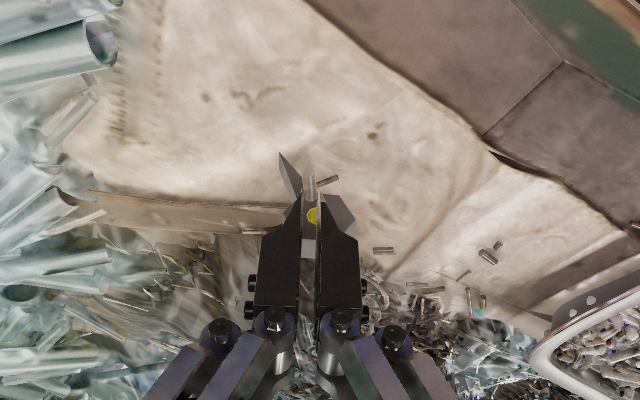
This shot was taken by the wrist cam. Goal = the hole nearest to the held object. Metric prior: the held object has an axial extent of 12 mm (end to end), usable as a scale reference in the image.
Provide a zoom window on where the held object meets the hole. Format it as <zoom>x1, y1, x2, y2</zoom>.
<zoom>210, 150, 390, 330</zoom>
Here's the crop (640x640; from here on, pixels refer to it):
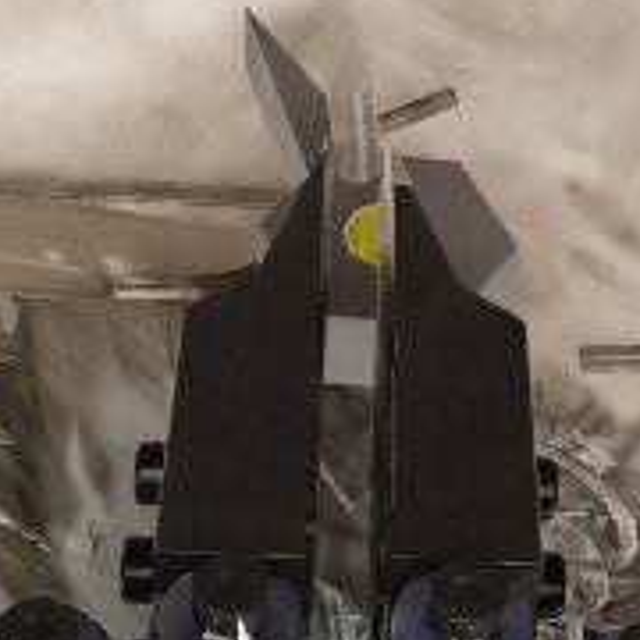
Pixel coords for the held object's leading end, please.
(359, 171)
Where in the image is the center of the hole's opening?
(387, 234)
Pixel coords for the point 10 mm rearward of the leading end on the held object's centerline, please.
(350, 94)
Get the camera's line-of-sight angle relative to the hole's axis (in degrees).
43
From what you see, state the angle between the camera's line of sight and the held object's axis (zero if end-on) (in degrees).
48
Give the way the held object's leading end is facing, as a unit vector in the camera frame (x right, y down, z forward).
[0.08, 0.73, 0.67]
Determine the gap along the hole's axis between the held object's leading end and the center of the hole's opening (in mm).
27.8
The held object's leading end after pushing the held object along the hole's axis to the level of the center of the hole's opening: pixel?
(354, 350)
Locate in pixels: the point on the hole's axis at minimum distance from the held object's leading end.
(395, 54)
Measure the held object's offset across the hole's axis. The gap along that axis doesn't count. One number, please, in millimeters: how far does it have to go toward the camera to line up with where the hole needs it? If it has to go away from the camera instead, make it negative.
-17.2 mm
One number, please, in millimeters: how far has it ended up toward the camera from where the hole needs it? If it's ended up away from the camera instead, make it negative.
+17.2 mm
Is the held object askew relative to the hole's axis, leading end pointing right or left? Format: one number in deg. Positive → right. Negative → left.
6
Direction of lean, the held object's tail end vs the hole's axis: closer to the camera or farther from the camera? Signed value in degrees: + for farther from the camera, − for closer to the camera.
3
